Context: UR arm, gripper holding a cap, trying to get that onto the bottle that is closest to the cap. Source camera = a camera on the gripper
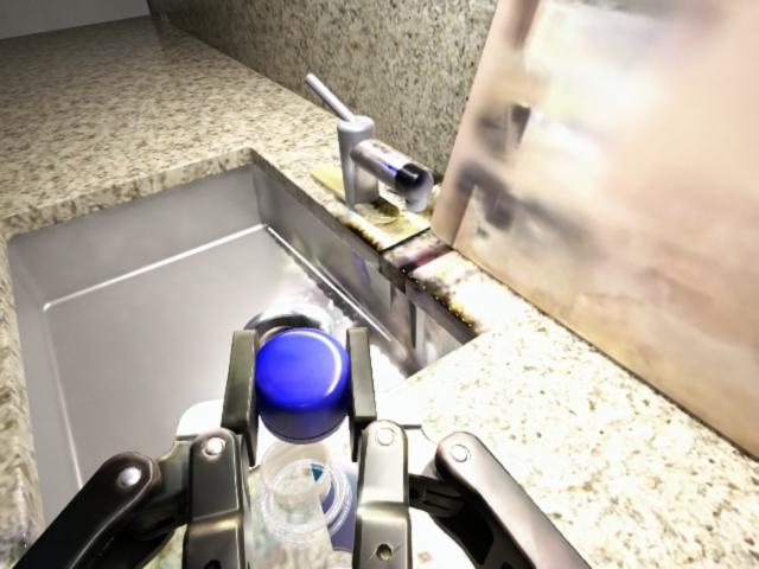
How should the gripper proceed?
Tilt the cap's upper end 3.1 degrees left and 9.9 degrees farther from the camera, pivoting on its leading end. Move the cap 8.6 mm left and 5.8 mm closer to the camera. Then guide it straight on.
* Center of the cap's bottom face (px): [305, 401]
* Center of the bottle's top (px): [295, 463]
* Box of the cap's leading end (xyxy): [258, 362, 350, 444]
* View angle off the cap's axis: 28.8 degrees
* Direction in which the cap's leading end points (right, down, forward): [-0.06, 0.67, 0.74]
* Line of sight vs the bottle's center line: 32.4 degrees
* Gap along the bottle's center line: 24.3 mm
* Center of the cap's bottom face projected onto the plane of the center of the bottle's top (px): [314, 441]
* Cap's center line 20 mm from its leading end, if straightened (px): [295, 361]
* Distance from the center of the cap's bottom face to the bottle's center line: 10.4 mm
